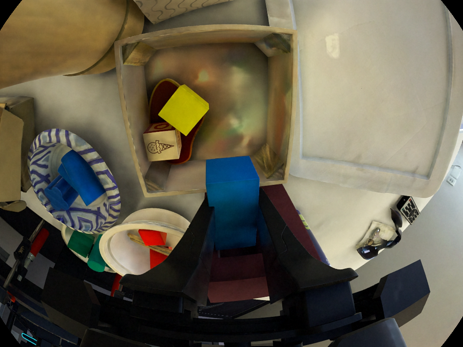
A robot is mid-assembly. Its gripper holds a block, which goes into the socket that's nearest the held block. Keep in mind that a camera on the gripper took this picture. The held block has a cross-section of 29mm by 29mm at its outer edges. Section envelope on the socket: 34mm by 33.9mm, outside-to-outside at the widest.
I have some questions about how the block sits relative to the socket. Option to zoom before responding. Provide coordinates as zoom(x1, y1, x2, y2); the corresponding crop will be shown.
zoom(180, 150, 350, 320)
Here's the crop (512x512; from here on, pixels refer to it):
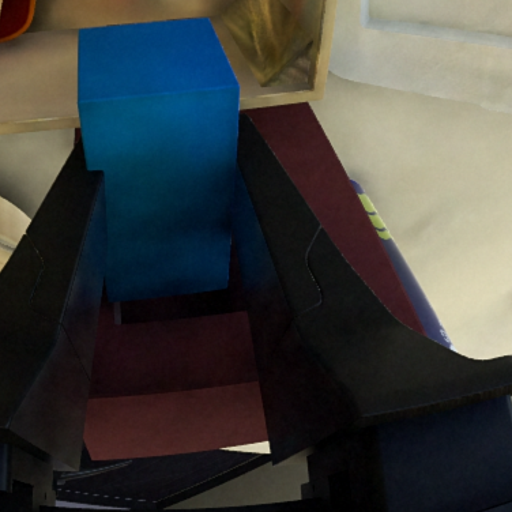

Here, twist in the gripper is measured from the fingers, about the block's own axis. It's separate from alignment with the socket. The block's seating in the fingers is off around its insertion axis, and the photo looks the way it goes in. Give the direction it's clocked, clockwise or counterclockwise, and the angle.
counterclockwise, 6°

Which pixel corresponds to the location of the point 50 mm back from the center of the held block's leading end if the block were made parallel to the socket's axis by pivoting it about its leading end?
(152, 91)

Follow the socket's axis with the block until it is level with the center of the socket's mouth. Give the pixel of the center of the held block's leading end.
(161, 259)

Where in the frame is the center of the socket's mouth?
(177, 265)

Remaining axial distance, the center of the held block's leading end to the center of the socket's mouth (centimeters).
0.27 cm

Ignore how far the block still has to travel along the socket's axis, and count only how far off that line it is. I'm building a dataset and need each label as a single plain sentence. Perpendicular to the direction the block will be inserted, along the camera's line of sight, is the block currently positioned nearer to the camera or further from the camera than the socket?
It is positioned further from the camera.

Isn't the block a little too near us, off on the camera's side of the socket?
No

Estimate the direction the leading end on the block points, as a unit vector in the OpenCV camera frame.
[0.04, 0.86, 0.51]

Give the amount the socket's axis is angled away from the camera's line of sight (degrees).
39°

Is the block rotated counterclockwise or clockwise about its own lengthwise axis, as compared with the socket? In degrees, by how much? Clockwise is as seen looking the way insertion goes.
Counterclockwise, 1°

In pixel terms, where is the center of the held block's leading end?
(161, 253)

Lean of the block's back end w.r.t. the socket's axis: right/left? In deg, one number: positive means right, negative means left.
0

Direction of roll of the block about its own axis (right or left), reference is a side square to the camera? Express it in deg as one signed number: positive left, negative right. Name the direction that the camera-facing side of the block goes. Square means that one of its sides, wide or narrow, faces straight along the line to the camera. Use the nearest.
-5

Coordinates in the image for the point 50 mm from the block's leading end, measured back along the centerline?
(152, 91)
